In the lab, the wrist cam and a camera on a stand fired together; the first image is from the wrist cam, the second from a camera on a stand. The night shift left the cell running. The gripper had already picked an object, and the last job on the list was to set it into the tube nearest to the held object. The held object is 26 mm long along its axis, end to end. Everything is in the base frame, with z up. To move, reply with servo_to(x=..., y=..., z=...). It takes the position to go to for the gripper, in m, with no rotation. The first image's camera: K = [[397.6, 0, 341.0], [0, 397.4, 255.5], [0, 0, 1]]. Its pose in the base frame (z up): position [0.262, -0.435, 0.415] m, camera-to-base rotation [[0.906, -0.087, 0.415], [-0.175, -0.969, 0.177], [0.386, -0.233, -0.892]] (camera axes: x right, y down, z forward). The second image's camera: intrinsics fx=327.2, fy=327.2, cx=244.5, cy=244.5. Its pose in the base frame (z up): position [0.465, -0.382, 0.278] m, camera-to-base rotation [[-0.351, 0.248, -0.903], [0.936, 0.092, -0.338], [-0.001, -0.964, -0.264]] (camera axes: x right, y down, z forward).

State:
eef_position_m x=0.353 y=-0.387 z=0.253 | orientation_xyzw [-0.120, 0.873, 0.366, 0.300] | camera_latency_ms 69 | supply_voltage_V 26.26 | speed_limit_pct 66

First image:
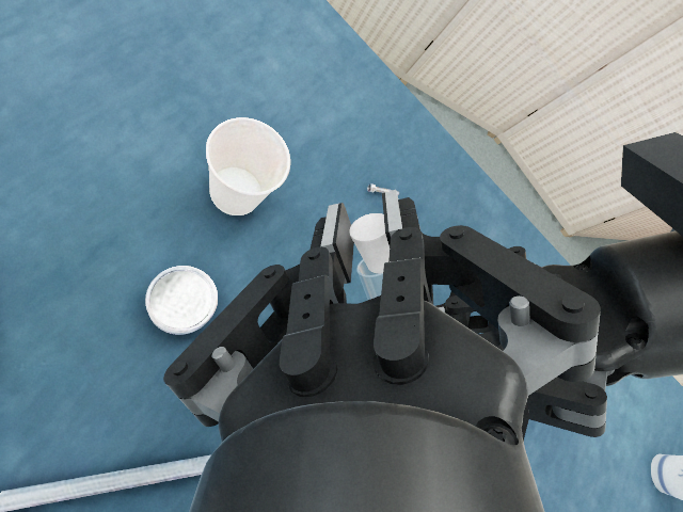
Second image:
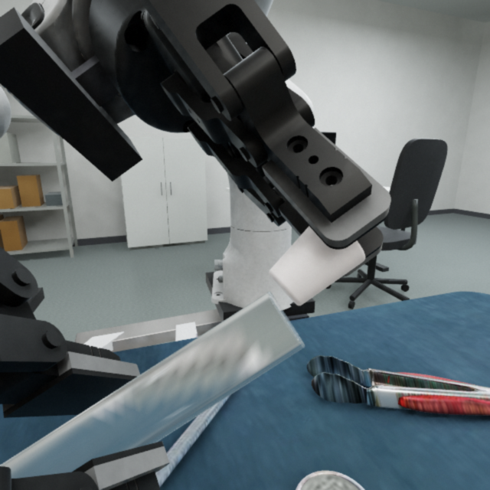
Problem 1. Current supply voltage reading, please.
26.26 V
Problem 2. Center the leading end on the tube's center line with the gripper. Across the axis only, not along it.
servo_to(x=0.352, y=-0.382, z=0.246)
